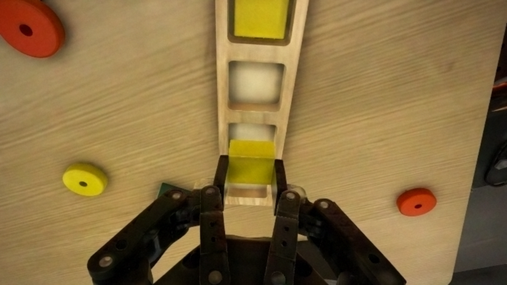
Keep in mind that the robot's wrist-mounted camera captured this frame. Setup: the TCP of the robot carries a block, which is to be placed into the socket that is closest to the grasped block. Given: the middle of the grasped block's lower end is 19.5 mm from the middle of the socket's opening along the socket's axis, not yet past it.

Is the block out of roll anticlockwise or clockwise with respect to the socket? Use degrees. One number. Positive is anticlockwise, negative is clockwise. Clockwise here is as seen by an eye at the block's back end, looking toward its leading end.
1.0
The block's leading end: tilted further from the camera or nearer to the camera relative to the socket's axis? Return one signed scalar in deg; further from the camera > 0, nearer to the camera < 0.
-5.2
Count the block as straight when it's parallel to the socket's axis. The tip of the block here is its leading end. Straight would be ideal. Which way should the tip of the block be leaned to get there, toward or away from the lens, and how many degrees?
Away from the lens, 5.2°
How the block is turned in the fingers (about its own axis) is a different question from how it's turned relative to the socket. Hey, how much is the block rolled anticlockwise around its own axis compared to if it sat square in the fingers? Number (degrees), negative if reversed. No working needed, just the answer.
0.9
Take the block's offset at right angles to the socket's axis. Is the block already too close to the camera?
Yes
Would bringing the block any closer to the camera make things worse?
Yes
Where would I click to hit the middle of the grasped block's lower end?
(251, 154)
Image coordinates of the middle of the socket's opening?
(251, 143)
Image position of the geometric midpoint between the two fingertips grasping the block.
(251, 167)
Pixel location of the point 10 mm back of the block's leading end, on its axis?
(251, 164)
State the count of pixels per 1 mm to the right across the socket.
1.2
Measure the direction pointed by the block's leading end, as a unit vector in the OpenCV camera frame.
[0.02, -0.71, 0.70]
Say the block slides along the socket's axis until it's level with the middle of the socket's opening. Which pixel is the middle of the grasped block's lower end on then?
(251, 138)
